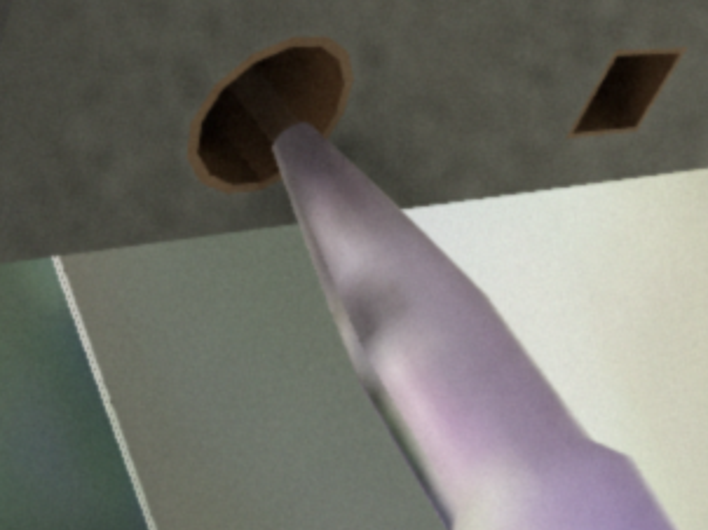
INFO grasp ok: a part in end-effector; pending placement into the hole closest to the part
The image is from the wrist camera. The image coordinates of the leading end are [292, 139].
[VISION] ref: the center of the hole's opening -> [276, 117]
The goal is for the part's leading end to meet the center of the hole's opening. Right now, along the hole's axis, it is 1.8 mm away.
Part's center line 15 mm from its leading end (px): [434, 351]
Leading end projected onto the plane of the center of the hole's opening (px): [274, 116]
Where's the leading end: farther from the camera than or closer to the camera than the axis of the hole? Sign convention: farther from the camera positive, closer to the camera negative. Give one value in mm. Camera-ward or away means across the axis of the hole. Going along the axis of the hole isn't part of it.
0
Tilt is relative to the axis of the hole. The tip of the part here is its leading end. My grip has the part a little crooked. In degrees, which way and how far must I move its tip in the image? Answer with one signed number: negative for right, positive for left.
5°
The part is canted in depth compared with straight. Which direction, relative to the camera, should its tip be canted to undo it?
Away from the camera
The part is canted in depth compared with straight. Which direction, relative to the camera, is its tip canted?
Toward the camera
